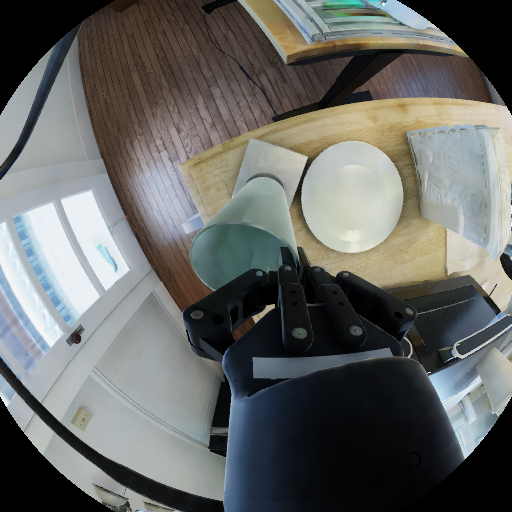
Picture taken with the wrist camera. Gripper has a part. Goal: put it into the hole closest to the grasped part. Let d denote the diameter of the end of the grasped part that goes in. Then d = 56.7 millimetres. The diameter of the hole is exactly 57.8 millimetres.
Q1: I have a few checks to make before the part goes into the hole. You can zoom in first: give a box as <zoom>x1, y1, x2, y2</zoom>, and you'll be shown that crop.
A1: <zoom>190, 160, 350, 320</zoom>
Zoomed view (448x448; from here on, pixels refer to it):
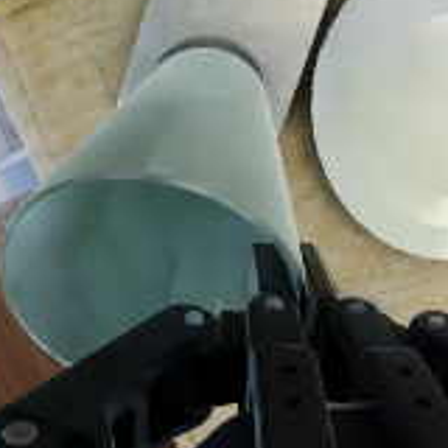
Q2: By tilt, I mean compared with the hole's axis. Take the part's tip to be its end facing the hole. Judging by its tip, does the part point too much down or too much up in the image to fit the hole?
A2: up
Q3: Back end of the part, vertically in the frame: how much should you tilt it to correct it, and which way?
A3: 18°, up
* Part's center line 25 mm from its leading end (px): [199, 128]
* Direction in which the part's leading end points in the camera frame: [0.16, -0.67, 0.73]
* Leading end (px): [207, 103]
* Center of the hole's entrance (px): [207, 94]
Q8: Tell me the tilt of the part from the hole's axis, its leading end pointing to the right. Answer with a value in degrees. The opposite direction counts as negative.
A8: 5
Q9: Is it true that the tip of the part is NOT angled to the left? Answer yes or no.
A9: yes
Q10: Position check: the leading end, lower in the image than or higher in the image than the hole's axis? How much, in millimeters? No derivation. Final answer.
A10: 1 mm lower
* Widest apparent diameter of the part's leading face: 121 px
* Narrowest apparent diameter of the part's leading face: 106 px
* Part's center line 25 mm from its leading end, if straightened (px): [204, 111]
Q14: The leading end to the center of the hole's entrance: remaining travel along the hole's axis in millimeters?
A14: Hard to tell when looking along the axis: roughly 4 to 33 mm. A look from the side would help.
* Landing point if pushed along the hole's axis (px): [208, 97]
